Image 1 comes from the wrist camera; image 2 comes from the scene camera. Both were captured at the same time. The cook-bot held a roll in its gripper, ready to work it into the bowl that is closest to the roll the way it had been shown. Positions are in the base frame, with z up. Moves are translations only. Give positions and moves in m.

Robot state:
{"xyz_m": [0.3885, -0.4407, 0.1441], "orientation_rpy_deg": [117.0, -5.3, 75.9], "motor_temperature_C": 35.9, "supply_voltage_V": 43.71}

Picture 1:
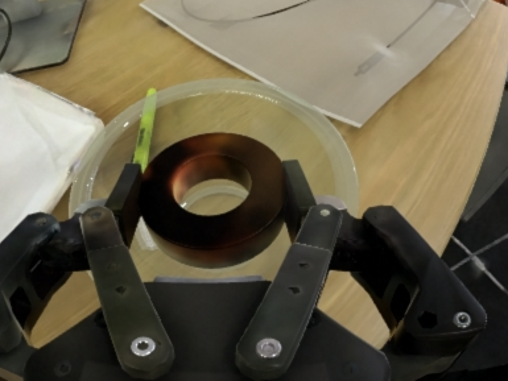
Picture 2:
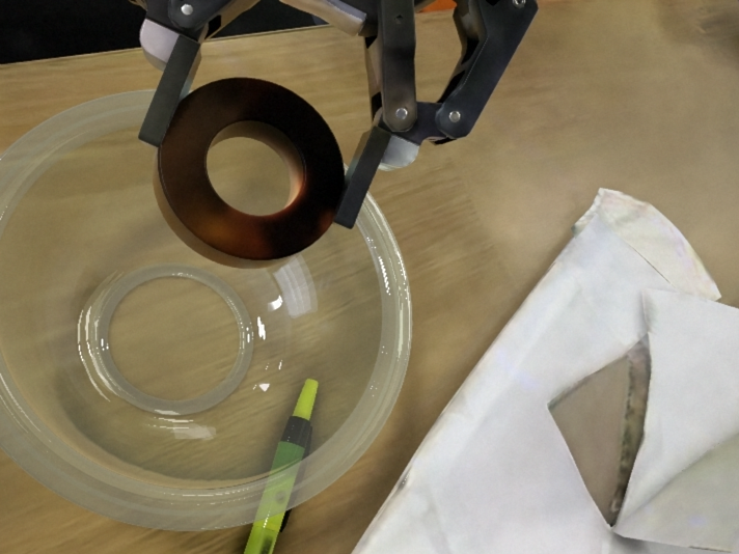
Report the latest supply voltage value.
43.71 V

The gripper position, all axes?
[0.3885, -0.4407, 0.1441]

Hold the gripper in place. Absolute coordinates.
[0.3885, -0.4407, 0.1441]
